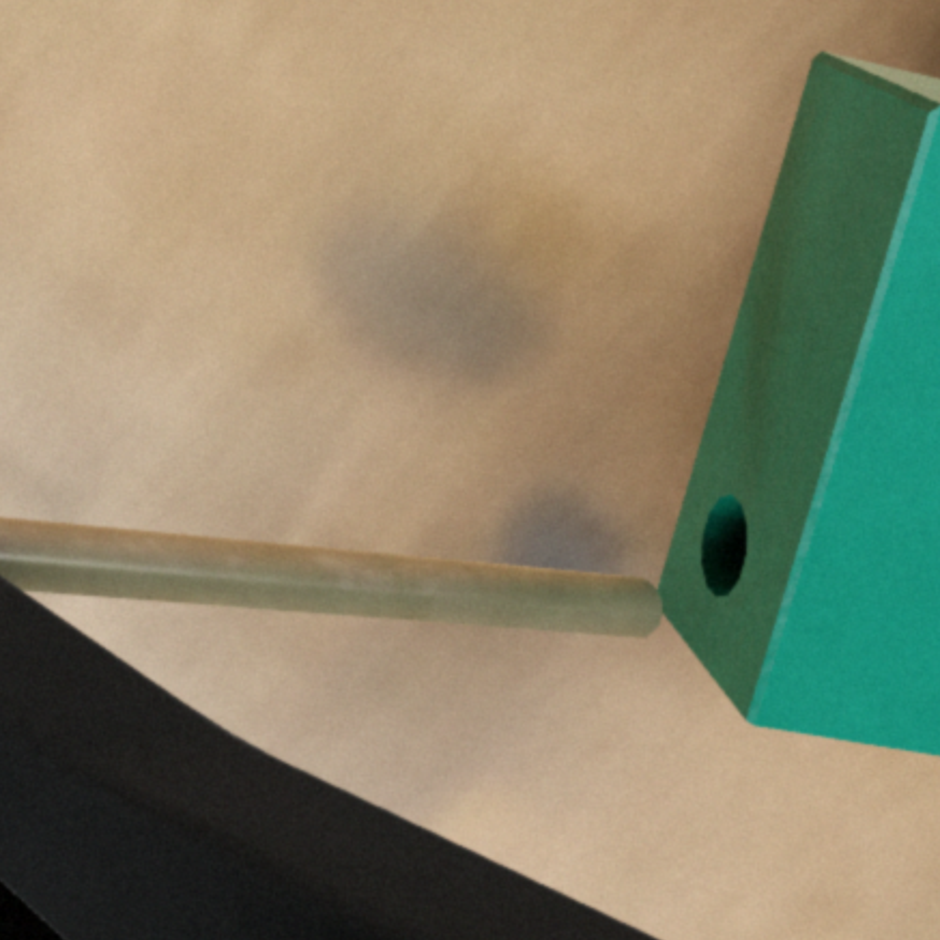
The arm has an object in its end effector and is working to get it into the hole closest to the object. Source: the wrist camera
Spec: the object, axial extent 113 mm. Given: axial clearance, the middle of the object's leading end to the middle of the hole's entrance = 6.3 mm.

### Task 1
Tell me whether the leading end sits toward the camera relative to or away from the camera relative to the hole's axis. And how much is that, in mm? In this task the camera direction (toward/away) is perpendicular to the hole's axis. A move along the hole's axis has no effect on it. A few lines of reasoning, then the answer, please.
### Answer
Leading end at (646, 608), hole at (723, 545)
Gap along the axis ≈ 6.3 mm
Pushed straight in, it lands at (730, 622)
Its miss has a component of 16.4 px toward the camera
Scale that way ≈ 6.49 px/mm
Offset = 16.4 / 6.49 = 2.5 mm
=> toward, 2.5 mm
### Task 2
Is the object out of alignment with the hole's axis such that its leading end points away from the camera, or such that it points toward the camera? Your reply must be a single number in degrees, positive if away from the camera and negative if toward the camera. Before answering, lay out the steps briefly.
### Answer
If it were straight, the object would be seen about 66° from end-on
It's seen about 49° from end-on
Its back end leans 66 - 49 = 17° toward the camera, so its leading end points away from the camera
=> 17
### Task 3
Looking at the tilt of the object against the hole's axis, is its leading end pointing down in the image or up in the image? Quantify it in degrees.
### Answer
up, 3°
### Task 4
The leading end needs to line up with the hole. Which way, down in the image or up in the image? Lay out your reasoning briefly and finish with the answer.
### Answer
Leading end at (646, 608), hole at (723, 545)
Gap along the axis ≈ 6.3 mm
Pushed straight in, it lands at (730, 622)
Its miss has a component of 75.0 px down in the image
Scale that way ≈ 14.71 px/mm
Offset = 75.0 / 14.71 = 5.1 mm
=> up
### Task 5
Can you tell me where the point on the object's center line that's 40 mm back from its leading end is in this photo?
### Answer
(127, 563)
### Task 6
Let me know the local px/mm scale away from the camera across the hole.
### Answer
6.4
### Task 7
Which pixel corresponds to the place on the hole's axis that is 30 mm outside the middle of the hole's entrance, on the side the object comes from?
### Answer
(318, 471)
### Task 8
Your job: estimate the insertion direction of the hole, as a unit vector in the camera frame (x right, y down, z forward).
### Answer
[0.95, 0.22, 0.21]
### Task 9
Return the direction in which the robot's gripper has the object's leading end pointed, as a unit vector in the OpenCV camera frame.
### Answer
[0.85, 0.20, 0.49]
